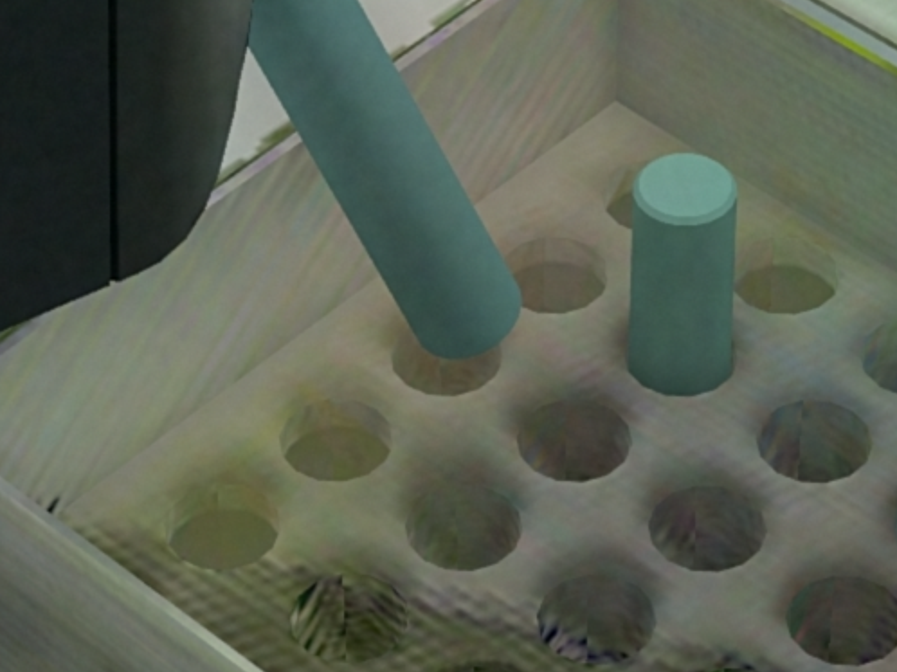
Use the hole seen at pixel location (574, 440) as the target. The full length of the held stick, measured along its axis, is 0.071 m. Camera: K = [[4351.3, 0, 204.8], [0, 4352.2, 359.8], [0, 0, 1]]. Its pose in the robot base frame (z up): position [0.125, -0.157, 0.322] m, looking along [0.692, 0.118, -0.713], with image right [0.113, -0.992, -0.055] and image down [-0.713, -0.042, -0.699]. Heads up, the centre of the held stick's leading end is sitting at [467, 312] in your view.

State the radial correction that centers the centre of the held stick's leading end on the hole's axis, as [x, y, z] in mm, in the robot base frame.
[1.6, -8.0, 0.0]

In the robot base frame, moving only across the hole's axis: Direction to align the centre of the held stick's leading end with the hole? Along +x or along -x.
+x

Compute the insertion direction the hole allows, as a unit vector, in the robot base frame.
[0.00, 0.00, -1.00]

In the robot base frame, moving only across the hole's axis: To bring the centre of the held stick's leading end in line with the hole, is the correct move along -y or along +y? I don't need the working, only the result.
-y

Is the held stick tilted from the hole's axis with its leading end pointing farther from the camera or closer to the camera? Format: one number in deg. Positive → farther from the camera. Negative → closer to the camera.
8.3

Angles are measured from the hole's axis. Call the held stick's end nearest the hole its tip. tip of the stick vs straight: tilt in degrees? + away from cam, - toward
+8.3°

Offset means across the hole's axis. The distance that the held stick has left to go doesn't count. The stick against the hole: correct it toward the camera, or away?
away

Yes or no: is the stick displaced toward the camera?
Yes

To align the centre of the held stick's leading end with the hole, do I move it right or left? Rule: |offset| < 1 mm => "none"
right

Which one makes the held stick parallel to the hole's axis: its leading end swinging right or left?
left

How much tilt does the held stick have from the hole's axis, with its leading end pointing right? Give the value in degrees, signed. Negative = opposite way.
18.0
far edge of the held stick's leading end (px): [465, 267]
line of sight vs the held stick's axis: 40.7°
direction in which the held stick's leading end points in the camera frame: [0.37, 0.56, 0.74]
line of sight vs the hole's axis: 43.3°
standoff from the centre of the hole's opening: 15 mm
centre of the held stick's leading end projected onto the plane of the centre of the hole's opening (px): [469, 451]
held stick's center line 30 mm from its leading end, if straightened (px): [461, 9]
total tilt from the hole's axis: 19.8°
